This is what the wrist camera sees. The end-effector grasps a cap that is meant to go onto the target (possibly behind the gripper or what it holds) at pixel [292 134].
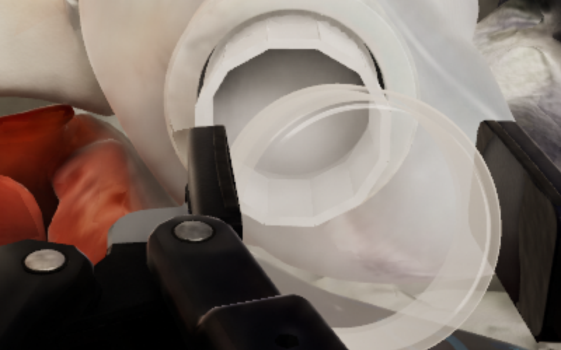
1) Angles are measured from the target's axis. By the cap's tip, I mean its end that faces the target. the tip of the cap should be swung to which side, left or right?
right
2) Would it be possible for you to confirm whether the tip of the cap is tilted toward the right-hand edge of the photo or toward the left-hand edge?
It is tilted toward the left-hand edge.
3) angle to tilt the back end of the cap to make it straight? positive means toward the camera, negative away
-13°
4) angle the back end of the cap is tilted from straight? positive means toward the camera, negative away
+13°
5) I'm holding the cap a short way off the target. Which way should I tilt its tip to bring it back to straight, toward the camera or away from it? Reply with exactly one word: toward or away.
toward
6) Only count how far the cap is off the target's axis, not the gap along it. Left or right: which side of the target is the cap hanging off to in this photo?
right
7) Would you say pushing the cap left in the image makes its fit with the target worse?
No
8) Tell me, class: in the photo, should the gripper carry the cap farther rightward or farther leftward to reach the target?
It should carry it farther leftward.
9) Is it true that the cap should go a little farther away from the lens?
No
